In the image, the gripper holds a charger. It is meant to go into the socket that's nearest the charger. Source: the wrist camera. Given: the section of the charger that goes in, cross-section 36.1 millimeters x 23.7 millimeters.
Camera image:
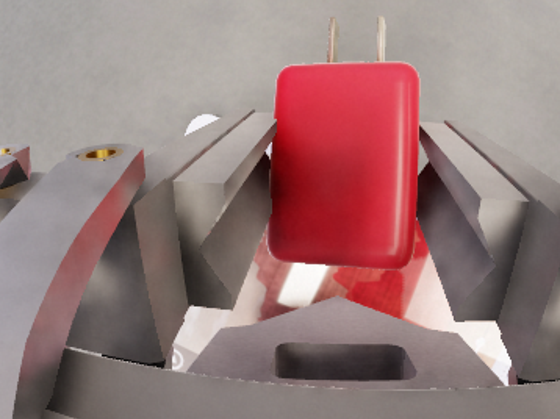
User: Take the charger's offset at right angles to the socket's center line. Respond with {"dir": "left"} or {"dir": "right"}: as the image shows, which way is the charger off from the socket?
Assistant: {"dir": "left"}

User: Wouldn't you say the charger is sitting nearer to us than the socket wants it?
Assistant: Yes

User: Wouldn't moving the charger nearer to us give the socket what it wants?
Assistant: No
